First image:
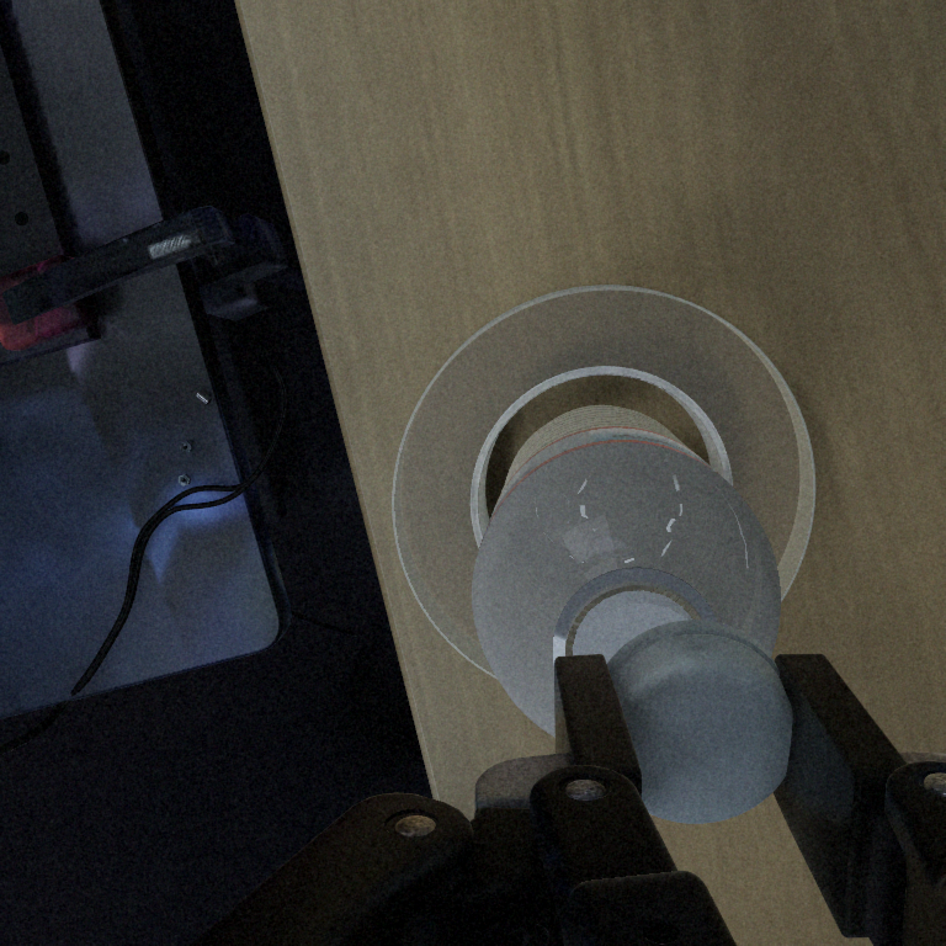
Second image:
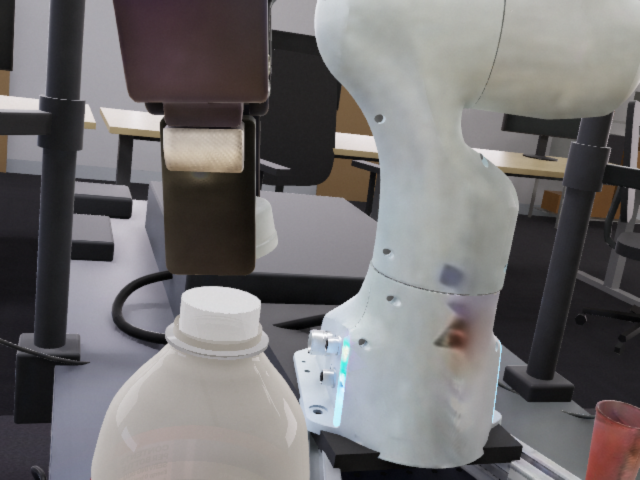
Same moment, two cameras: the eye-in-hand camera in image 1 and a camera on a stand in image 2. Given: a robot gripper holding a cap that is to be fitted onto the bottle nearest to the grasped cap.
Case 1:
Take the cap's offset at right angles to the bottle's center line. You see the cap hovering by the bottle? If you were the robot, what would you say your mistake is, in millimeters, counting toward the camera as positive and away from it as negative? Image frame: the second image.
+5.7 mm
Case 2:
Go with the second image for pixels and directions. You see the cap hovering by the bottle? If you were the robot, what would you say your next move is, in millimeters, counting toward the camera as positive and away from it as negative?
-5.7 mm
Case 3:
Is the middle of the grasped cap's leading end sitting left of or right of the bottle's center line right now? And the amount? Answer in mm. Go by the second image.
0.3 mm left
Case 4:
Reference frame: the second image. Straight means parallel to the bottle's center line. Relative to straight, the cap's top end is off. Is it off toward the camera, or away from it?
toward
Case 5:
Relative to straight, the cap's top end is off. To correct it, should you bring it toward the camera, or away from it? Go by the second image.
away
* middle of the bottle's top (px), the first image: (641, 670)
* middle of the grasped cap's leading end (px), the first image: (687, 703)
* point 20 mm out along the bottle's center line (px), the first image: (651, 710)
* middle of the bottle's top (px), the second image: (221, 298)
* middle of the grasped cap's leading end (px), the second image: (225, 249)
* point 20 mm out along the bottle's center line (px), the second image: (229, 229)
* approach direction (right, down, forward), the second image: [-0.14, 0.96, 0.23]
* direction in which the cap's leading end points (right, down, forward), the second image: [0.11, 0.94, 0.31]
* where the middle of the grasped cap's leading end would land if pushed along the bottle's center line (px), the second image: (219, 305)
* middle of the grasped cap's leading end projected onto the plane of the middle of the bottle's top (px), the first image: (677, 671)
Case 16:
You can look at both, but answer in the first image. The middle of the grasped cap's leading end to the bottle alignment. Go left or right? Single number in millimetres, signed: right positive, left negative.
-5.4
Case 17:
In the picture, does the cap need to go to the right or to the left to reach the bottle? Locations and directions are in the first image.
It needs to go to the left.
